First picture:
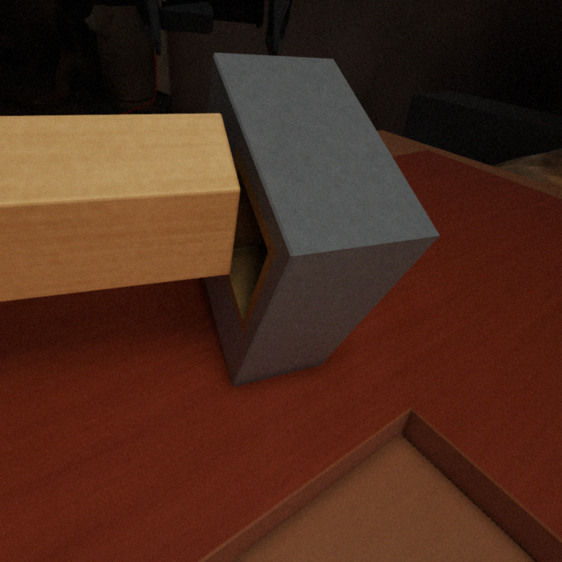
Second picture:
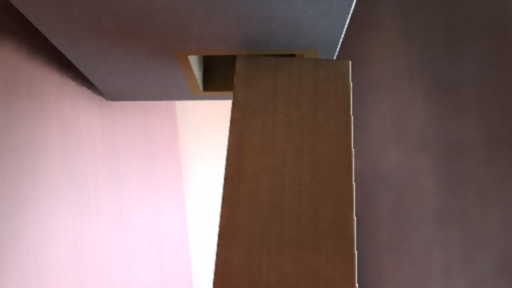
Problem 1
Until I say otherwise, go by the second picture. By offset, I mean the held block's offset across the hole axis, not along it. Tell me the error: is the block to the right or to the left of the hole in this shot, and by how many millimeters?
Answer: To the right, 16.4 millimeters

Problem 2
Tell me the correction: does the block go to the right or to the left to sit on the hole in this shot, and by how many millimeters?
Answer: To the left, 16.4 millimeters

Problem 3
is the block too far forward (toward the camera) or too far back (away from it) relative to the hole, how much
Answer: too far forward, 6.6 mm

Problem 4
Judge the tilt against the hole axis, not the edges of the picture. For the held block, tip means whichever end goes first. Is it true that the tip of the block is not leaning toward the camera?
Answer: Yes

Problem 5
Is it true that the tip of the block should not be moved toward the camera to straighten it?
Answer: No

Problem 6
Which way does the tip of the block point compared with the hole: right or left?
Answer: Right

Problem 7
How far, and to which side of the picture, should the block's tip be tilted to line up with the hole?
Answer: 4° to the left
